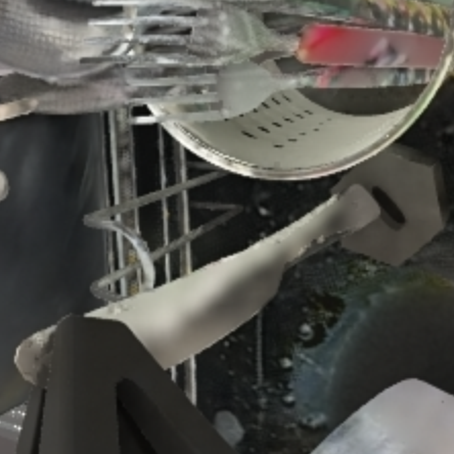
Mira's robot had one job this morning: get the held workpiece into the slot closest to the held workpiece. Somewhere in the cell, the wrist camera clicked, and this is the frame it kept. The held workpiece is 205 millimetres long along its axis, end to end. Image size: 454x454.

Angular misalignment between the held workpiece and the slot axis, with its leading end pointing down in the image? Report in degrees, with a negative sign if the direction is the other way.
2
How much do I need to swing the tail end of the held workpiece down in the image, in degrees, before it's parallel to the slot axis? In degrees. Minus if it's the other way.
2
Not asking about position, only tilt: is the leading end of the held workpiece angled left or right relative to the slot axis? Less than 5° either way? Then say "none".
none
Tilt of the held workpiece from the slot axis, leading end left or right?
right
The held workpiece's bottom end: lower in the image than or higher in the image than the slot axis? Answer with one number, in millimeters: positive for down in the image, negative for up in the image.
-7.2
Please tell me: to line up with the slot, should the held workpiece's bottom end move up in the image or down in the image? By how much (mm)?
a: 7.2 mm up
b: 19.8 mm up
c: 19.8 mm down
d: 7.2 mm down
d
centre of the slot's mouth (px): (386, 208)
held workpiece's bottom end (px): (369, 197)
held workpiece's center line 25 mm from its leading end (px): (354, 208)
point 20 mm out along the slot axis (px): (377, 219)
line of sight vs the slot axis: 17°
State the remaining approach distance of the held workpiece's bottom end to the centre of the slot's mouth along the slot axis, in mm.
Hard to tell from this far: about 0 to 24 mm. A closer look would help.
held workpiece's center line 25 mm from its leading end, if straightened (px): (357, 211)
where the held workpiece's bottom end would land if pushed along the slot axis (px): (374, 192)
